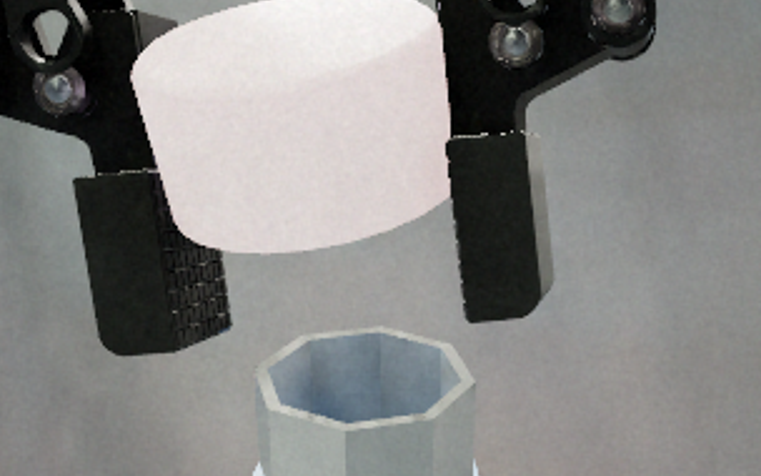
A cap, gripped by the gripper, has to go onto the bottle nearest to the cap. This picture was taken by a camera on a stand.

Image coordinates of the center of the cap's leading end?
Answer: (321, 186)
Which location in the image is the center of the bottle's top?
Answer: (365, 374)
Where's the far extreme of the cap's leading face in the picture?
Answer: (320, 135)
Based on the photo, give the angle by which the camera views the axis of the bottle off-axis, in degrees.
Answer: 62 degrees
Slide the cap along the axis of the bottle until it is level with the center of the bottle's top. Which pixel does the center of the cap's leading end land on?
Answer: (328, 376)
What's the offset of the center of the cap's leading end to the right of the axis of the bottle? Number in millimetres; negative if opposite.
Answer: -4.0
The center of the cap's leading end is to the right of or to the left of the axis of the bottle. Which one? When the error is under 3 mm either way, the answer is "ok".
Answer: Left
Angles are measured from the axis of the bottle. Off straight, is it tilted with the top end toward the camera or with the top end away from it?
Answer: Top toward
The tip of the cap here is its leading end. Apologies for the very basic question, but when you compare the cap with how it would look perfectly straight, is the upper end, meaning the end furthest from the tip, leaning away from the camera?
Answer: No
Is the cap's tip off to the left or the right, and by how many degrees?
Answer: The right, 10°
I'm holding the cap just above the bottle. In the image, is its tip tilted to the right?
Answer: Yes
